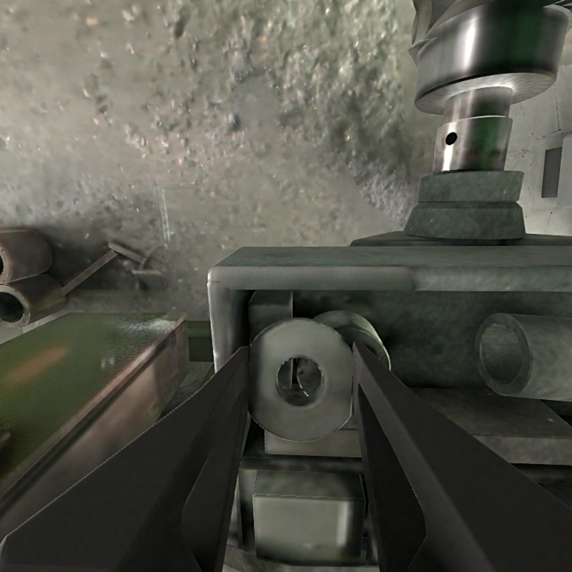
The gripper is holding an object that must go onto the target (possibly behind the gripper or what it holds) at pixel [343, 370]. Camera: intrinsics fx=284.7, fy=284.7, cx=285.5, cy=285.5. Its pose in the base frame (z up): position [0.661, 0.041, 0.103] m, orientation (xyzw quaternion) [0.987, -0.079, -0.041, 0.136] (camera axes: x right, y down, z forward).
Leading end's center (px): x=299, y=375
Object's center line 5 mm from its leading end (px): x=299, y=379
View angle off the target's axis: 33°
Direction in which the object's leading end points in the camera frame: [0.06, -0.01, 1.00]
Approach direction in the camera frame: [0.06, -0.28, 0.96]
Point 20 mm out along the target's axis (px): x=350, y=401
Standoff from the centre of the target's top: 0.9 cm
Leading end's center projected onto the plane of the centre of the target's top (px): x=299, y=362
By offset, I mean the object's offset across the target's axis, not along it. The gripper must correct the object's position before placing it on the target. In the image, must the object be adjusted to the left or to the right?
To the right
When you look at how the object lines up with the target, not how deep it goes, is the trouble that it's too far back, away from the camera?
No
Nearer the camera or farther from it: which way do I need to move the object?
Farther from it.
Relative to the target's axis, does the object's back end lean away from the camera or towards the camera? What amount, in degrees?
Towards, 15°
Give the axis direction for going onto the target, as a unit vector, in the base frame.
[0.00, 0.00, -1.00]
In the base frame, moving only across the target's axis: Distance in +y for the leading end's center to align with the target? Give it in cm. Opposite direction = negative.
-0.6
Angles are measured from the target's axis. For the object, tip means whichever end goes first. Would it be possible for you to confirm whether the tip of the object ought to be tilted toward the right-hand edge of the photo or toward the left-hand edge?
It ought to be tilted toward the right-hand edge.
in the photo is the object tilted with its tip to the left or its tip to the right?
left
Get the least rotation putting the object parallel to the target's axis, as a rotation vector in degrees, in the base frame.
[15, -3, 0]
